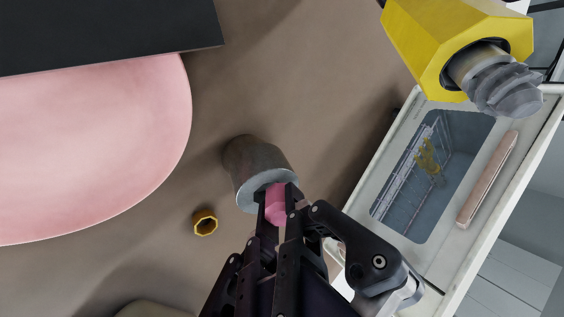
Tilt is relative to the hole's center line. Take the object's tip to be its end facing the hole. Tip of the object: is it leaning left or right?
Right.
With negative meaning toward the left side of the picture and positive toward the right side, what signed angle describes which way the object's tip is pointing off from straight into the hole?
+15°
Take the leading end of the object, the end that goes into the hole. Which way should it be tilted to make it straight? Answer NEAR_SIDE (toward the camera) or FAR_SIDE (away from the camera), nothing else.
NEAR_SIDE
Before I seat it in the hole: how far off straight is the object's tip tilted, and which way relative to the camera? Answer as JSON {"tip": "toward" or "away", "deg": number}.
{"tip": "away", "deg": 15}
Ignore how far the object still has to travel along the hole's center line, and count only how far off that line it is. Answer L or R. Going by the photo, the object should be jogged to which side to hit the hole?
L
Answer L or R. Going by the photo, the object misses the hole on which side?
R
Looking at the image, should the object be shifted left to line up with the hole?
Yes
